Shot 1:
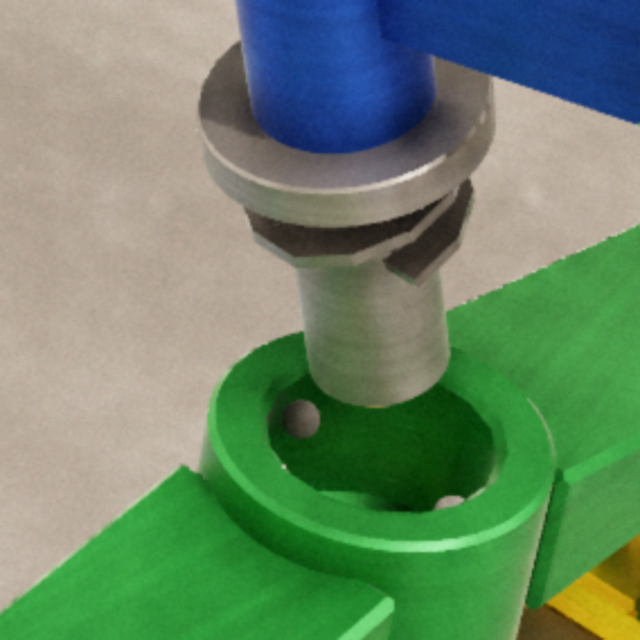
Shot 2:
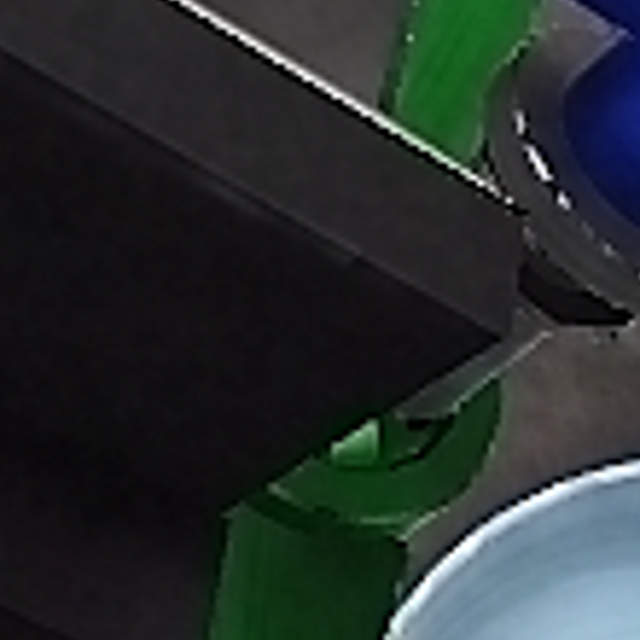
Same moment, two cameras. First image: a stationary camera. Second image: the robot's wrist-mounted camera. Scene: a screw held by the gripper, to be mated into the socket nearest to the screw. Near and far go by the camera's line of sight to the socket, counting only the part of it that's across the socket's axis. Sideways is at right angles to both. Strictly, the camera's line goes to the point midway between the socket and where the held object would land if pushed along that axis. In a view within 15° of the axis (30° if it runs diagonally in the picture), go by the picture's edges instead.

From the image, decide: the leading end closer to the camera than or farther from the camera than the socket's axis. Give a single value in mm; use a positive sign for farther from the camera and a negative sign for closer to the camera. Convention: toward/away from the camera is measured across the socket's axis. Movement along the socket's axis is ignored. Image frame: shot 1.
2.9

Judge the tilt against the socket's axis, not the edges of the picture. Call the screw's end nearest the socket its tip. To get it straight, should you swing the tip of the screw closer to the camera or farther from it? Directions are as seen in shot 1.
closer

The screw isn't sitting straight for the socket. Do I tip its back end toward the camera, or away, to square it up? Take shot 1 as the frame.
Away

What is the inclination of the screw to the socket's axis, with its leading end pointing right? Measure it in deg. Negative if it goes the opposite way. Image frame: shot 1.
14

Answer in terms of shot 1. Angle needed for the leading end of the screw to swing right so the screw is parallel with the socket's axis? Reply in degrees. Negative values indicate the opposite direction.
-14
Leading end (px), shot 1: [381, 370]
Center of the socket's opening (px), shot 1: [383, 431]
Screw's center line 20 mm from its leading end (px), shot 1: [356, 191]
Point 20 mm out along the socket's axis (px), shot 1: [421, 242]
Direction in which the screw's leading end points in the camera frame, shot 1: [0.11, 0.73, 0.68]
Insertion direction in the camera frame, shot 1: [-0.14, 0.78, 0.61]
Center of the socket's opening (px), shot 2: [347, 351]
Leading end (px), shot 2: [391, 363]
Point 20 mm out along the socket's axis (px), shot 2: [459, 248]
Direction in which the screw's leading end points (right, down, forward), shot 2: [-0.67, 0.58, 0.46]
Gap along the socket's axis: 4.1 mm
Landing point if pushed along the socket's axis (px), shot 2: [369, 382]
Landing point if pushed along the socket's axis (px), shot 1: [373, 408]
